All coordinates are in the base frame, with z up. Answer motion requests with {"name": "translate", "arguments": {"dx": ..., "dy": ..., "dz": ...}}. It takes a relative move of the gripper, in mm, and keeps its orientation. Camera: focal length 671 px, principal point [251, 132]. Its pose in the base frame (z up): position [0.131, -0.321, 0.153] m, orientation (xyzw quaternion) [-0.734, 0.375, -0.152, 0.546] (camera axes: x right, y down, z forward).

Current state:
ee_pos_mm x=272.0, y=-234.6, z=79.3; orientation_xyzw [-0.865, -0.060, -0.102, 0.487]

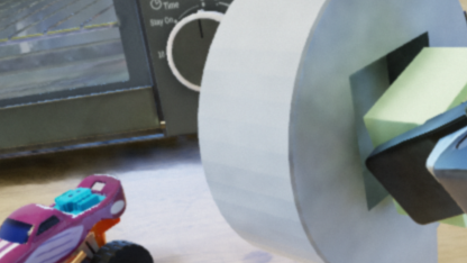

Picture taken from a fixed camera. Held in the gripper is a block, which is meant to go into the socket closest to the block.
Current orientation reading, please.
[-0.865, -0.060, -0.102, 0.487]

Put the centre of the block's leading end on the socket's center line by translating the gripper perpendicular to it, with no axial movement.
{"name": "translate", "arguments": {"dx": -0.5, "dy": 0.0, "dz": 3.1}}

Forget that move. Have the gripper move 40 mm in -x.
{"name": "translate", "arguments": {"dx": -40.0, "dy": 0.0, "dz": 0.0}}
